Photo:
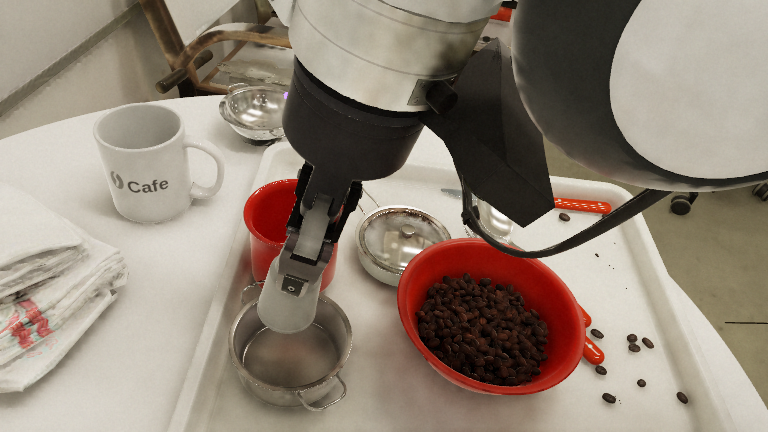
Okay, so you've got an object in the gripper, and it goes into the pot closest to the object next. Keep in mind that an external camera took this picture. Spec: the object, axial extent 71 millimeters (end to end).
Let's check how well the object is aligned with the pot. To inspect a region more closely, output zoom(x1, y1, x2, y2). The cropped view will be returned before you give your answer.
zoom(180, 222, 390, 432)
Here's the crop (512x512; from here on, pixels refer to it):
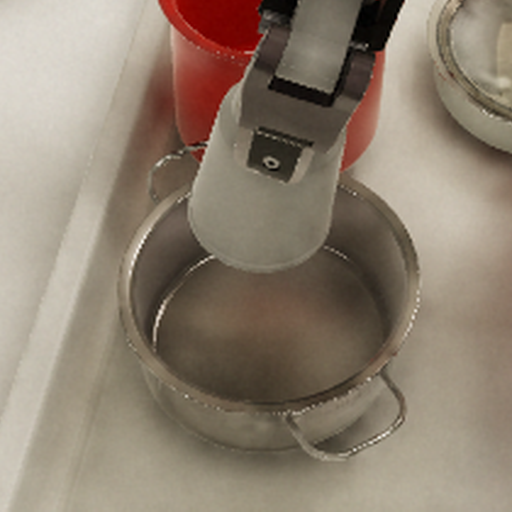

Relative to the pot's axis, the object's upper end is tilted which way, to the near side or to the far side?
Near side

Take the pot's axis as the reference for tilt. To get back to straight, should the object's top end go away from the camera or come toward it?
Away

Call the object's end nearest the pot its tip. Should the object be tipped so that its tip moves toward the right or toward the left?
Its tip should move toward the right.

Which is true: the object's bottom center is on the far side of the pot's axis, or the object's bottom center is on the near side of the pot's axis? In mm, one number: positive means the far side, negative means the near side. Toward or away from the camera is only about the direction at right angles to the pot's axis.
+14.1

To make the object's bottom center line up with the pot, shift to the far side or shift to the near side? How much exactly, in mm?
Near side, 14.1 mm

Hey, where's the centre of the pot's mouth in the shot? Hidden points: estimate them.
(271, 276)

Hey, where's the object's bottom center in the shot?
(260, 210)

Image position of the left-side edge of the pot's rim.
(130, 279)

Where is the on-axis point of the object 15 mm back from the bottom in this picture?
(266, 184)

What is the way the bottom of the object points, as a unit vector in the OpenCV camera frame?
[-0.27, 0.67, 0.69]

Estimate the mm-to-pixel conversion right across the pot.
3.1

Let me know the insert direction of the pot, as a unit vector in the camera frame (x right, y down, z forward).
[-0.13, 0.72, 0.68]

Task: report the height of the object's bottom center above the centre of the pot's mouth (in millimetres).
17.0 mm

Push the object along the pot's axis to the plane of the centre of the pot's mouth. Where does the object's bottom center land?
(259, 241)

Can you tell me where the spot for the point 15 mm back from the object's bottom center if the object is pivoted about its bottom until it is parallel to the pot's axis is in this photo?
(260, 182)
